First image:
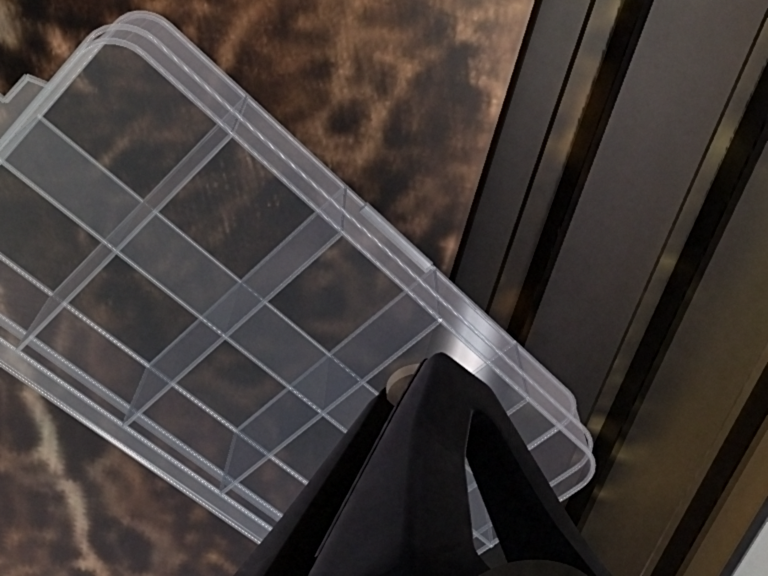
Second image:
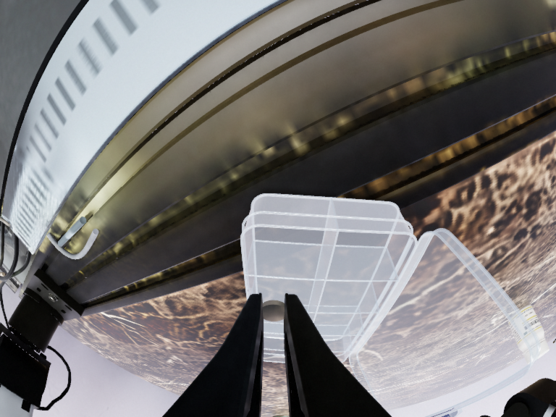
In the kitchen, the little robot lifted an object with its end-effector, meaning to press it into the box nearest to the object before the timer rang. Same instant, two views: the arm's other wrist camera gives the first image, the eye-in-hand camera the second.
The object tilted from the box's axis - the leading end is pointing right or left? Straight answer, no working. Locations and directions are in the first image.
left

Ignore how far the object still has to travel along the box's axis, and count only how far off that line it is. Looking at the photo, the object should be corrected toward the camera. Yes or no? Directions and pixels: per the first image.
Yes

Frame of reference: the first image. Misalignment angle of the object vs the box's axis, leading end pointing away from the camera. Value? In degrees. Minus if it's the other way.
-8

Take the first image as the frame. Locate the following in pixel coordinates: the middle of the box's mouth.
(331, 328)

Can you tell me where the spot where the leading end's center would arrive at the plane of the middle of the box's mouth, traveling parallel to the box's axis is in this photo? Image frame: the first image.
(417, 376)

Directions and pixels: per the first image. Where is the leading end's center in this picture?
(418, 382)

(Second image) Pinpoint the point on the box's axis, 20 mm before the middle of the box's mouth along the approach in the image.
(278, 360)

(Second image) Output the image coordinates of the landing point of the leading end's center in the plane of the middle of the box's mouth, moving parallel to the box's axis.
(274, 303)

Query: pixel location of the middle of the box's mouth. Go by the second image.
(281, 323)

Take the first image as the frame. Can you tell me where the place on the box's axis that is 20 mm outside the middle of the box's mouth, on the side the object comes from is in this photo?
(324, 396)

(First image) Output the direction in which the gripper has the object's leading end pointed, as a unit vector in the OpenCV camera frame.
[-0.04, -0.63, 0.78]

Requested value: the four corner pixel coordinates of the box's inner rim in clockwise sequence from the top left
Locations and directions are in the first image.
(227, 336), (341, 235), (436, 319), (322, 410)

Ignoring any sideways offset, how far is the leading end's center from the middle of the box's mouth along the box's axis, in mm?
2.1 mm

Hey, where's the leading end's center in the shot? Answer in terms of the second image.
(273, 306)

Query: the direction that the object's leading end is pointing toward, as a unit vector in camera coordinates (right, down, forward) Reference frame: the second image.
[0.00, -0.46, 0.89]

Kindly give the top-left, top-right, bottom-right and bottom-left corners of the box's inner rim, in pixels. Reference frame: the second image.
(249, 308), (315, 313), (308, 335), (252, 331)
